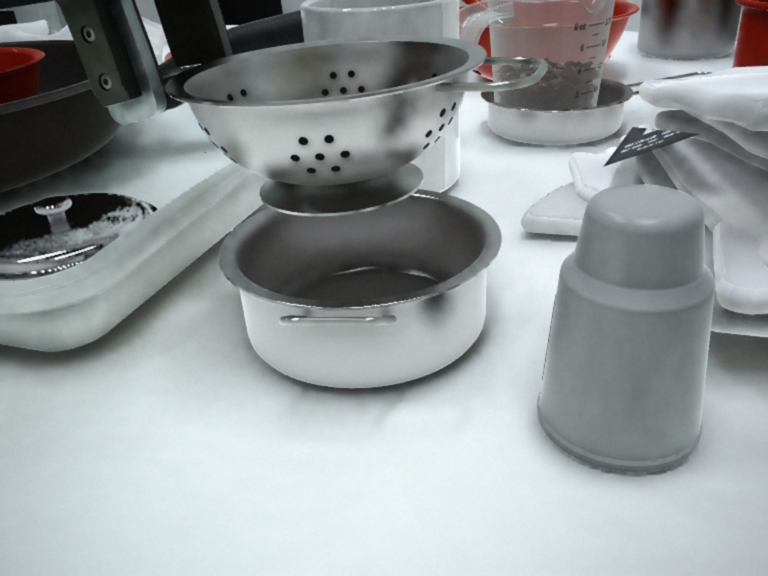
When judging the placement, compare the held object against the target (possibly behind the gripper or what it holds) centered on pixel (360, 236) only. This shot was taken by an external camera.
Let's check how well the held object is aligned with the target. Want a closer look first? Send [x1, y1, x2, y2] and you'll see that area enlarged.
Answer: [0, 20, 460, 480]
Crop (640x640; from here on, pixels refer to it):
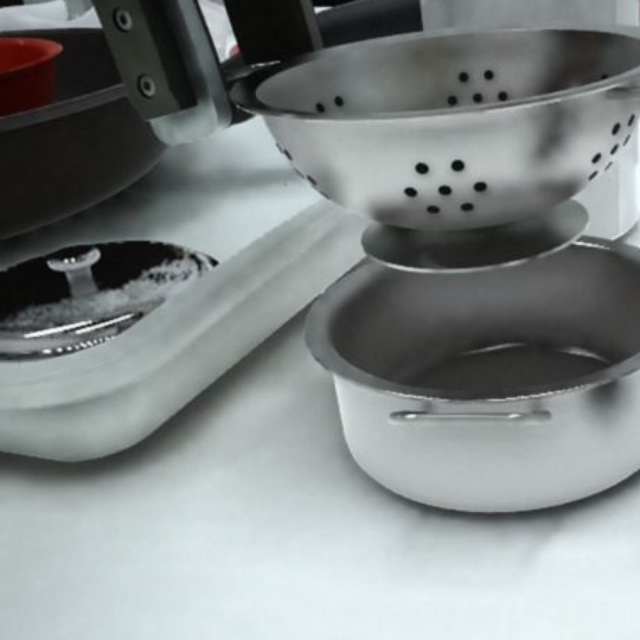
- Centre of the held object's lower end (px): (475, 228)
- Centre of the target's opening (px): (501, 301)
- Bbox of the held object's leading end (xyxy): [362, 192, 588, 273]
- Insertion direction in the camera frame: [0.06, 0.87, 0.48]
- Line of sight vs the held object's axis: 71°
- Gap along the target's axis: 20 mm
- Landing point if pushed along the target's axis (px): (482, 302)
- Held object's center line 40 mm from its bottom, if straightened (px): (459, 62)

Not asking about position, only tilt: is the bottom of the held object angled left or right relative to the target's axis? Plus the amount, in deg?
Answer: Right, 1°

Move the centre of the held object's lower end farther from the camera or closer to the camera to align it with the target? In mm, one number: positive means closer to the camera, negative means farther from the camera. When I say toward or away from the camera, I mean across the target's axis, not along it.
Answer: +1
